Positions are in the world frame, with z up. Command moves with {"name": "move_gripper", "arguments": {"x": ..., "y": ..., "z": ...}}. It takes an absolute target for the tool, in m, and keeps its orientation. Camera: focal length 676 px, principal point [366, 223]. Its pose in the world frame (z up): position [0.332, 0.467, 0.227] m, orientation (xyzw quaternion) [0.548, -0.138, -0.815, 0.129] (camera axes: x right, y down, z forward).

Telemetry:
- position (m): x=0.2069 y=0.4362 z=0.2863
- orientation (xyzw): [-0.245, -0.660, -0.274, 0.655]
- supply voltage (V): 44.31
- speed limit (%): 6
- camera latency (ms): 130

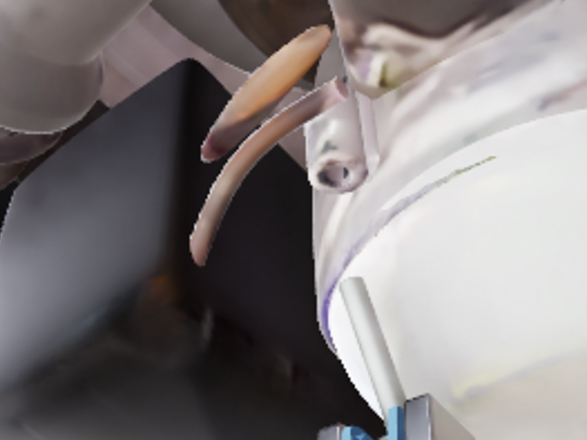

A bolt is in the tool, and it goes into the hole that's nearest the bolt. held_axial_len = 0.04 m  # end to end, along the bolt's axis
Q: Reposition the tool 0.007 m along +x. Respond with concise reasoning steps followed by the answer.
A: Now at x=0.2069 y=0.4362 z=0.2863
Move by x=0.0070 y=0.0000 z=0.0000
x: 0.2069 + 0.0070 = 0.2139
y: 0.4362 + 0.0000 = 0.4362
z: 0.2863 + 0.0000 = 0.2863
=> {"name": "move_gripper", "arguments": {"x": 0.2139, "y": 0.4362, "z": 0.2863}}
